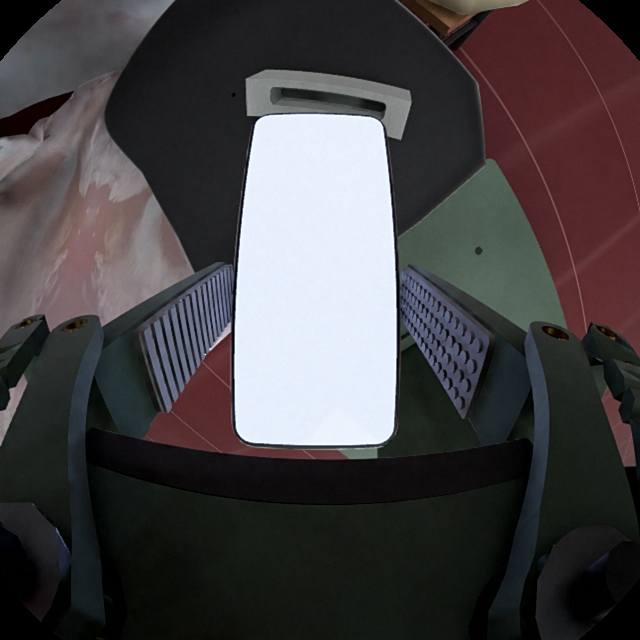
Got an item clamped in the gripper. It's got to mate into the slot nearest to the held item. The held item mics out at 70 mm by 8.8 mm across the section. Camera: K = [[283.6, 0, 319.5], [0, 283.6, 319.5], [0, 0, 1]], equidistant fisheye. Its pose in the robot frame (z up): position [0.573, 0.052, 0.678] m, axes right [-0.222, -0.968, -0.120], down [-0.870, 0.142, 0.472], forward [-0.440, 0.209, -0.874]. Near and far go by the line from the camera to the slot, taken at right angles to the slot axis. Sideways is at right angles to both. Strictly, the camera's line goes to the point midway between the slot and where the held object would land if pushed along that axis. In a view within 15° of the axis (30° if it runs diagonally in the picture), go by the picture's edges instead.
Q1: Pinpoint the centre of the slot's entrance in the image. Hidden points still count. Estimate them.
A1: (326,101)
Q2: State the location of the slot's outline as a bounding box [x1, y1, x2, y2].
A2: [270, 86, 387, 121]
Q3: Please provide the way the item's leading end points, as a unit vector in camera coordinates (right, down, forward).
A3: [0.01, -1.00, 0.07]
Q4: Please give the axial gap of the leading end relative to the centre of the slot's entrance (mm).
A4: 33 mm
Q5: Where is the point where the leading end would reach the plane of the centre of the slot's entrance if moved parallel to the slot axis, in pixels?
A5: (331,101)
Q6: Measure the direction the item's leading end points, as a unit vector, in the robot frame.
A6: [0.83, -0.14, -0.54]
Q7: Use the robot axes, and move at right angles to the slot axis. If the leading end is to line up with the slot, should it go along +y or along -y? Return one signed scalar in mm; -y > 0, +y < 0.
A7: -3
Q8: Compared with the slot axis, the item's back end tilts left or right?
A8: Right
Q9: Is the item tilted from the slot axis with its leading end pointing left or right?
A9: Left
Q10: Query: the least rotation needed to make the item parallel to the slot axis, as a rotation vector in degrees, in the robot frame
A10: [0, 28, -8]
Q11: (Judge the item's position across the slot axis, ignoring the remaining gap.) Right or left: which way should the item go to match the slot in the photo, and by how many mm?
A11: Left, 3 mm
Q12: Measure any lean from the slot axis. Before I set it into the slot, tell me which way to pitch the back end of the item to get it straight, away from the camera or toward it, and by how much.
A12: Toward the camera by 16.1°
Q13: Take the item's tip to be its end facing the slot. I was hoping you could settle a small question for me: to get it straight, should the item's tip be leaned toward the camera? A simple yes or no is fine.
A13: No
